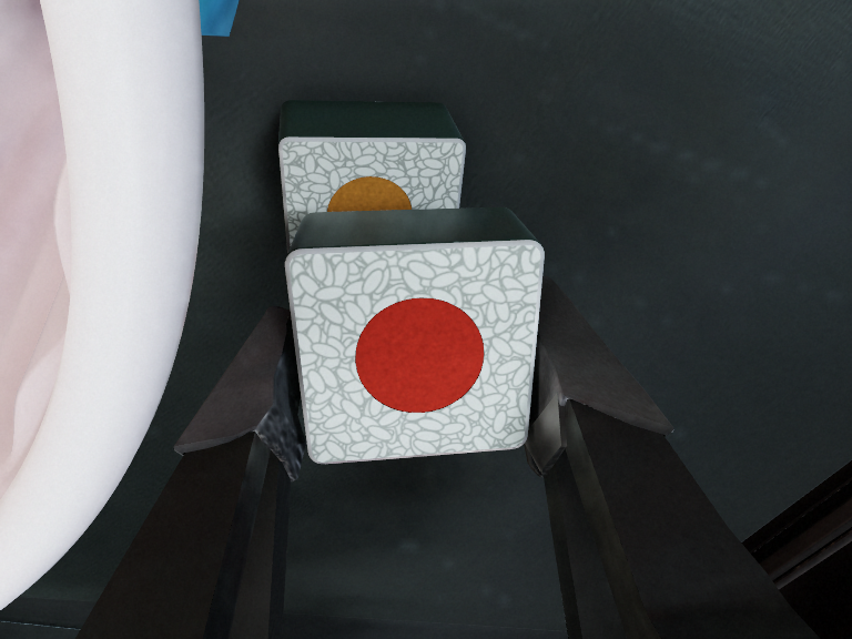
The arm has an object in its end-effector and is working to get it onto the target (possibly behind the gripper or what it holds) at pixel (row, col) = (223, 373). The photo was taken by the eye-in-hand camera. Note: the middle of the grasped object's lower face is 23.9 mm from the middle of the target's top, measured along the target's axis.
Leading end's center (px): (411, 306)
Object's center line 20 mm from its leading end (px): (417, 356)
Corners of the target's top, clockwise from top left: (275, 137), (469, 138), (451, 291), (290, 298)
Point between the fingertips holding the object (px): (410, 293)
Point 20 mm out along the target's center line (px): (384, 277)
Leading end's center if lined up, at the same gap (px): (386, 290)
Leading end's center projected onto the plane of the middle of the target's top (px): (395, 239)

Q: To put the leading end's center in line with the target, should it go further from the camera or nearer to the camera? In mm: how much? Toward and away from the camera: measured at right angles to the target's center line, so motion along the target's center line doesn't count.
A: Nearer, 5 mm

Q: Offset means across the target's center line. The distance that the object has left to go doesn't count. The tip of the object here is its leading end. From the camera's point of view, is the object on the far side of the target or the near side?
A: The far side

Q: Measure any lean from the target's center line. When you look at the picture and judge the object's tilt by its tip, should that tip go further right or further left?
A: The tip should go further left.

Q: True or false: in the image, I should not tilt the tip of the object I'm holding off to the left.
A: False

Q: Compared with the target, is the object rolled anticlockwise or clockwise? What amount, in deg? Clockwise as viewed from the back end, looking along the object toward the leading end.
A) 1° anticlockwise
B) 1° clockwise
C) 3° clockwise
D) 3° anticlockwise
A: D

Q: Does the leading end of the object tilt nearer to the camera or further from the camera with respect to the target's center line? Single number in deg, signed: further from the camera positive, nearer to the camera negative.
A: +16

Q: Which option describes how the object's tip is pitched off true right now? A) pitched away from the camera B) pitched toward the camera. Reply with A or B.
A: A
